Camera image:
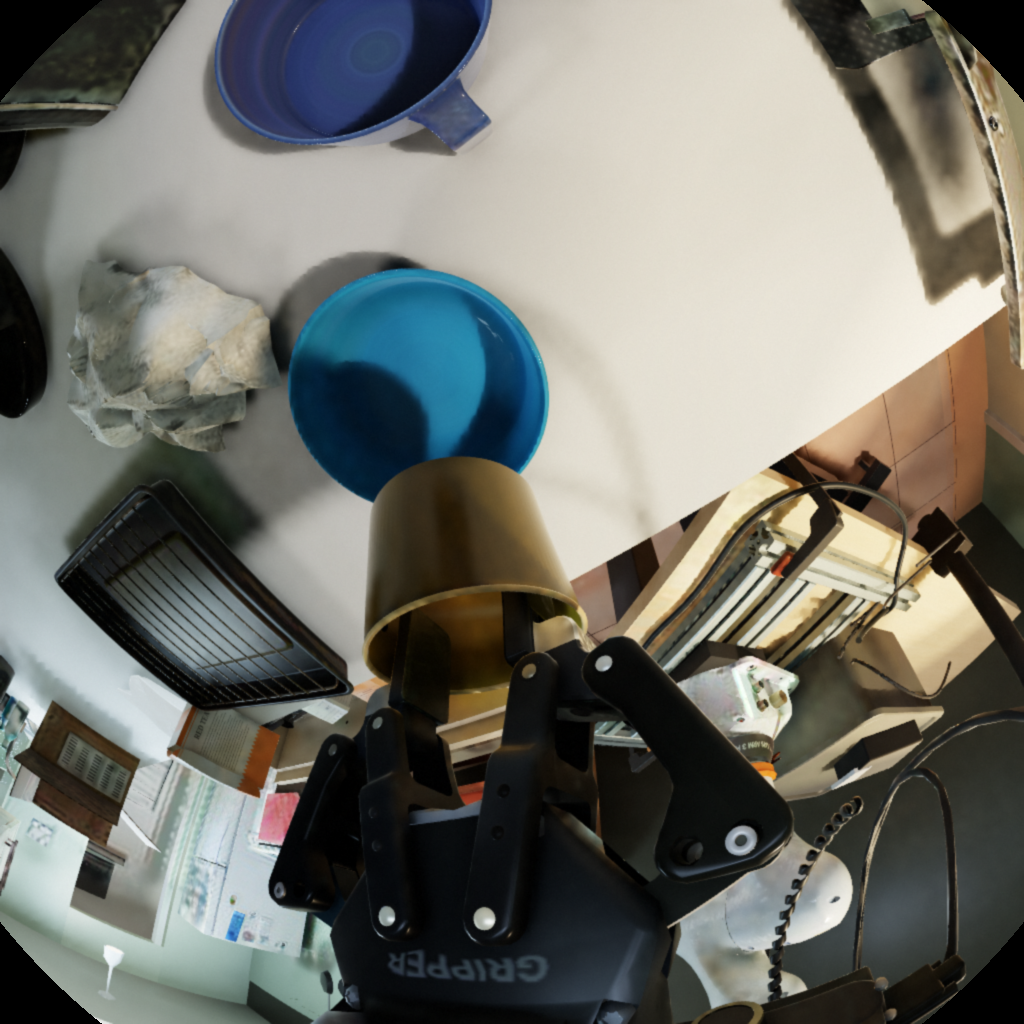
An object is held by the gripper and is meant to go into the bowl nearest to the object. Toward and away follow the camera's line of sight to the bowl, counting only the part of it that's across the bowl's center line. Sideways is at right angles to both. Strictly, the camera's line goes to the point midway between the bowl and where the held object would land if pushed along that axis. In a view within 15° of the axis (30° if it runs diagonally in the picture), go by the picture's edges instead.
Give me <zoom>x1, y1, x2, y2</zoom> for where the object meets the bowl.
<zoom>190, 70, 790, 670</zoom>
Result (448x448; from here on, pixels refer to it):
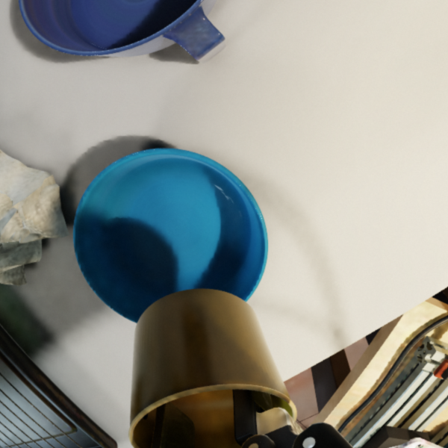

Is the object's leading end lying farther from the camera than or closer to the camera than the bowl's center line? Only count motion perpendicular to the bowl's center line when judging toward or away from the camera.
Farther

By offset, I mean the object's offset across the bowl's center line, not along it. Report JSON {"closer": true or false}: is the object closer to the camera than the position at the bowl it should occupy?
{"closer": false}

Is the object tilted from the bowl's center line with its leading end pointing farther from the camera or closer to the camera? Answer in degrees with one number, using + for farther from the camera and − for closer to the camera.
-4

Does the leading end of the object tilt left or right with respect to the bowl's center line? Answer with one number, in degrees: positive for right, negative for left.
-15

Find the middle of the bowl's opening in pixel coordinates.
x=165, y=250

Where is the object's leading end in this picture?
x=197, y=336

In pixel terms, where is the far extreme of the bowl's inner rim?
x=145, y=324

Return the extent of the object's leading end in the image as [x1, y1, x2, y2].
[134, 287, 258, 374]

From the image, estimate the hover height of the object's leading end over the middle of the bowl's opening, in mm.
41.2 mm

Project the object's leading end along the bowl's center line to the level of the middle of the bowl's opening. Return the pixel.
x=205, y=294

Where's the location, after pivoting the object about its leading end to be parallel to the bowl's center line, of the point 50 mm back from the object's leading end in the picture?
x=184, y=413

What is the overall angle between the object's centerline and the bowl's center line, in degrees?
15°

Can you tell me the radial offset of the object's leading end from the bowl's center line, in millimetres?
37.1 mm
